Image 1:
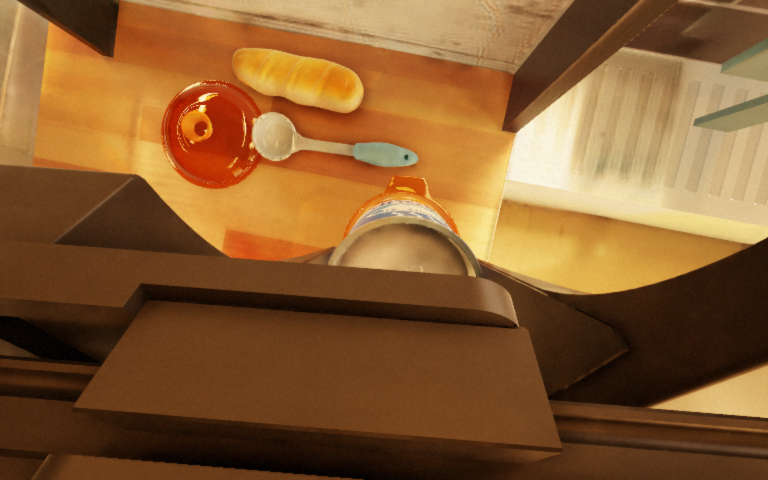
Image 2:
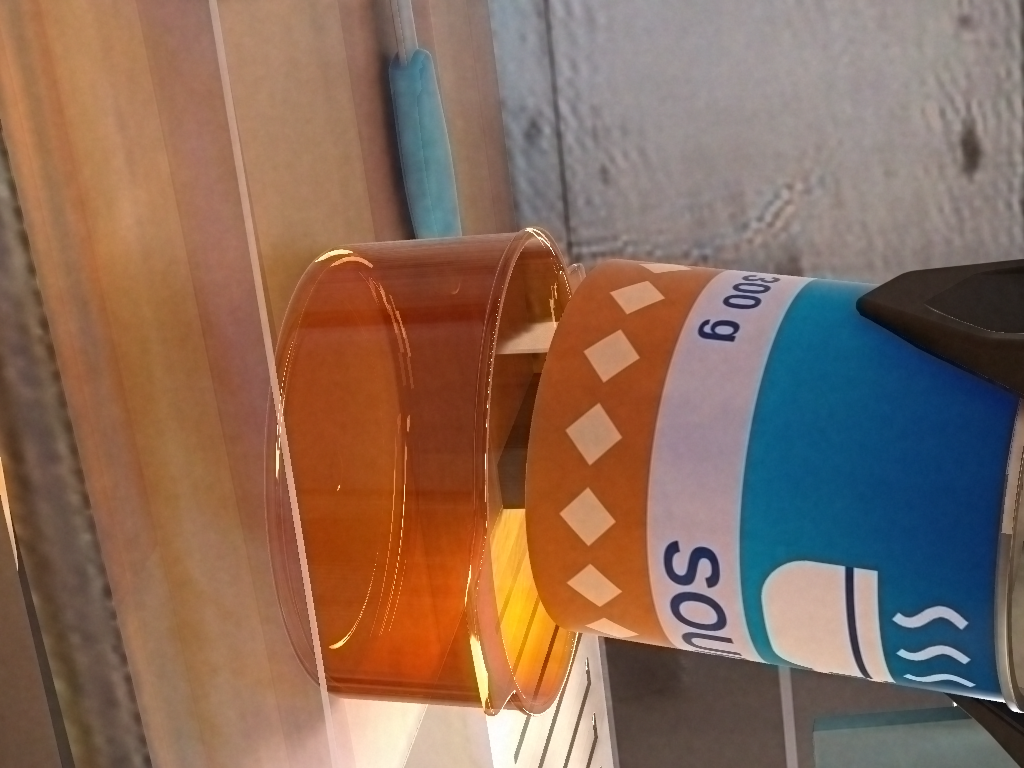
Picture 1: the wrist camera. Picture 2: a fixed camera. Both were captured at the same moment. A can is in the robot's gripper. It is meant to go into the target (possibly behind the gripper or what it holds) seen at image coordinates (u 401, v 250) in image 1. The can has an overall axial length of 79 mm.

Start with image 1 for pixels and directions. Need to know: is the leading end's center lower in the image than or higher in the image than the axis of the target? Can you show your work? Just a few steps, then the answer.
Leading end at [400, 243], target at [401, 250]
Gap along the axis ≈ 8.9 mm
Pushed straight in, it lands at [399, 242]
Its miss has a component of 7.6 px up in the image
Scale that way ≈ 1.41 px/mm
Offset = 7.6 / 1.41 = 5.4 mm
So: Higher
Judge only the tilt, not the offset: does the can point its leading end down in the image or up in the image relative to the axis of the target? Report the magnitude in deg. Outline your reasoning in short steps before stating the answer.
Leading end at [400, 243]
30 mm back along its center line: [400, 258]
If it were straight, that would be at [401, 247]
The difference has a component of 10.5 px down in the image
At about 1.73 px/mm, that's 10.5 / 1.73 = 6.1 mm
Its rear end leans asin(6.1 / 30) = 12° that way, so its leading end points up in the image
So: Up, 12°
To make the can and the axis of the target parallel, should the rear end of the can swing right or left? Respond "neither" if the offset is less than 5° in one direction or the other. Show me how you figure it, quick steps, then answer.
Leading end at [400, 243]
30 mm back along its center line: [400, 258]
If it were straight, that would be at [401, 247]
The difference has a component of 0.6 px left
At about 1.74 px/mm, that's 0.6 / 1.74 = 0.3 mm
Its rear end leans asin(0.3 / 30) = 1° that way, so its leading end points right
So: neither
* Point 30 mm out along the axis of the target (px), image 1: [402, 255]
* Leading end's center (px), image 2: [597, 445]
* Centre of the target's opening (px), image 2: [543, 470]
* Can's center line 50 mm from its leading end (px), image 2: [878, 481]
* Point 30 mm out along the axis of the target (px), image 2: [715, 470]
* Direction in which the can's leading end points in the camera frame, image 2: [-0.92, -0.11, 0.38]
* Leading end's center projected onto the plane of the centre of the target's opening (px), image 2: [547, 445]
